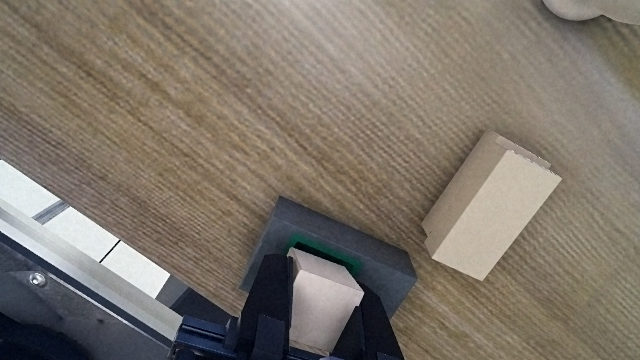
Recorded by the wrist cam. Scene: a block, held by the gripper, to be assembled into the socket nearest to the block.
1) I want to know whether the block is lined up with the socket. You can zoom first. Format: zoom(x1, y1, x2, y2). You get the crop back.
zoom(210, 170, 400, 360)
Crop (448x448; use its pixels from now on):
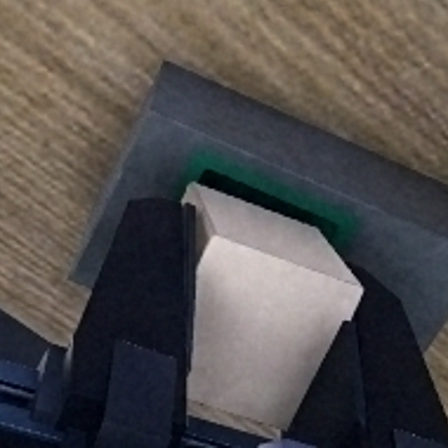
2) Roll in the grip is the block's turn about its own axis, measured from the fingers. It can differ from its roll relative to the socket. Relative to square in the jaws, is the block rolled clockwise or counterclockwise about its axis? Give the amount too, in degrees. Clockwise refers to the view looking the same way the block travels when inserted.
clockwise, 1 degree
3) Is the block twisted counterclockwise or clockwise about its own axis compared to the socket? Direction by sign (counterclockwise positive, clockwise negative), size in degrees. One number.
0
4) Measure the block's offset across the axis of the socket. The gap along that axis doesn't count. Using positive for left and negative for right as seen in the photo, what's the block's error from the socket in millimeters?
+2.7 mm
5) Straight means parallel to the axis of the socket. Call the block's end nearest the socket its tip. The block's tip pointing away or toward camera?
away
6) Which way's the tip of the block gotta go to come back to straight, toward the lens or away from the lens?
Toward
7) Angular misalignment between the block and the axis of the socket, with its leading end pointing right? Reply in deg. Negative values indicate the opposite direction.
-12
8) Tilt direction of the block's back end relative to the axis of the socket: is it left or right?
right
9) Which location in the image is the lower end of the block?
x=228, y=269
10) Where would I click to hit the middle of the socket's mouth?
x=242, y=252
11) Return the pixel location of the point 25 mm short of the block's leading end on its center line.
x=252, y=324
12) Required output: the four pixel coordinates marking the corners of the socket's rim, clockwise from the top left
x=204, y=166, x=342, y=225, x=277, y=331, x=144, y=278
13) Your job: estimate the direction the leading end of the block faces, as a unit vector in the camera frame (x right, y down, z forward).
[-0.21, -0.12, 0.97]
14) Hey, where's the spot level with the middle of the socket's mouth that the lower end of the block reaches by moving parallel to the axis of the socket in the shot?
x=229, y=252
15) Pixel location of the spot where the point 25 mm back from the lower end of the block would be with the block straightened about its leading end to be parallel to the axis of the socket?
x=222, y=355
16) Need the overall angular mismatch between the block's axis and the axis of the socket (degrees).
18 degrees
